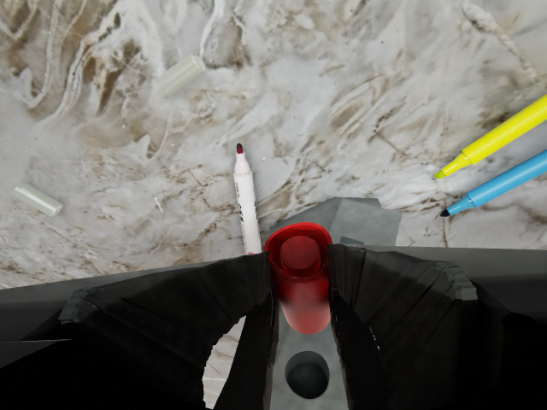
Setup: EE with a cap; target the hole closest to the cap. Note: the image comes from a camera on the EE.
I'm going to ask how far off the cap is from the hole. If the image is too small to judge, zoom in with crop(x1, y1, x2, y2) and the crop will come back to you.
crop(170, 130, 450, 410)
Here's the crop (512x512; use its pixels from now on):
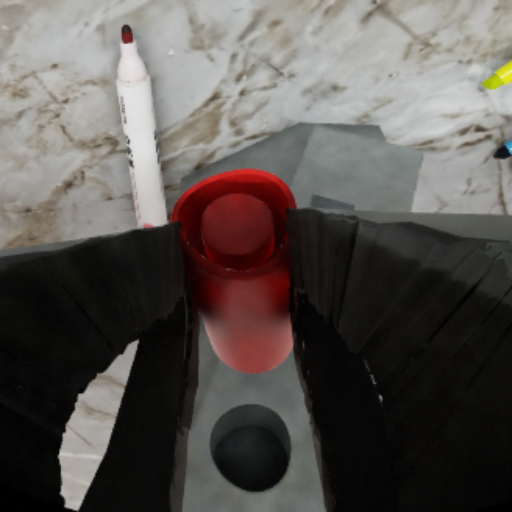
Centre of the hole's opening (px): x=251, y=445
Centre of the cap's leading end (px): x=252, y=329
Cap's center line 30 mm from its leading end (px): x=239, y=247
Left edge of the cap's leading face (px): x=209, y=329
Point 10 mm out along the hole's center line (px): x=251, y=431
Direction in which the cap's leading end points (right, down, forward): [0.14, 0.64, 0.75]
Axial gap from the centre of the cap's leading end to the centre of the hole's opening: 0.0643 m
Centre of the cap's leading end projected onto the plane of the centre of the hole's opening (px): x=251, y=446
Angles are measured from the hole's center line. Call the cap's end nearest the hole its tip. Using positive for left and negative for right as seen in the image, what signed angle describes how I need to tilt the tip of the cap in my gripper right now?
3°
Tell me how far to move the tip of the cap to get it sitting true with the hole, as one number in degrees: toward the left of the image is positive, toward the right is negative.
3°
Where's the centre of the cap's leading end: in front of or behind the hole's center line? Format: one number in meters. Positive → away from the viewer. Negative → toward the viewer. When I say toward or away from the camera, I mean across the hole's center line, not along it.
-0.0004
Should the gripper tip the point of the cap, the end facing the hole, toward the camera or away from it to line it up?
Toward the camera
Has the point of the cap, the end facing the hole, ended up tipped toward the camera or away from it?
Away from it
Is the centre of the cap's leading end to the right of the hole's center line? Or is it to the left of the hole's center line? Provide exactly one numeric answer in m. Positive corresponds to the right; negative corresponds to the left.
0.0002
